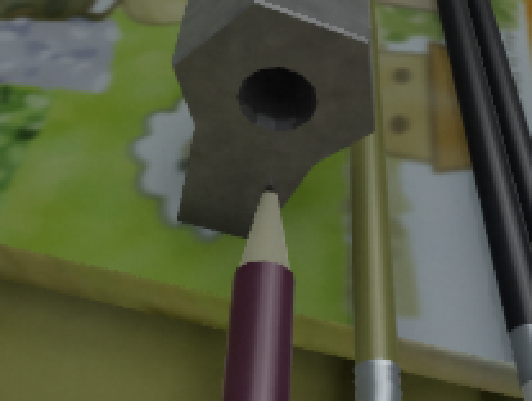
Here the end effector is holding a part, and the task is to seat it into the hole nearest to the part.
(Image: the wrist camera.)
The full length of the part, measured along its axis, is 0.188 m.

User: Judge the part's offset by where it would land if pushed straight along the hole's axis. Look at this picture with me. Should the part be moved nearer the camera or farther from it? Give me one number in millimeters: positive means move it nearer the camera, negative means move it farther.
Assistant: +3.7 mm
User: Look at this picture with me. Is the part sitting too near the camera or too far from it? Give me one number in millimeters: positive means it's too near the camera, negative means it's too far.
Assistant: -3.7 mm
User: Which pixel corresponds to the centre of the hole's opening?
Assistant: (277, 100)
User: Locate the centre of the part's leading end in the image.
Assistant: (271, 174)
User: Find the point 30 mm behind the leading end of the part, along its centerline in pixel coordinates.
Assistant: (257, 377)
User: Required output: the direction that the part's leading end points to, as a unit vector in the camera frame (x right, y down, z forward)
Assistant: [0.05, -0.83, 0.56]
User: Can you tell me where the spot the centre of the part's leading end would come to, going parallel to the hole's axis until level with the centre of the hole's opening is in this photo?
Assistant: (276, 120)
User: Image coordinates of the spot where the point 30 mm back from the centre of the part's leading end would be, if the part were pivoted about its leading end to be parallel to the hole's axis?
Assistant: (251, 375)
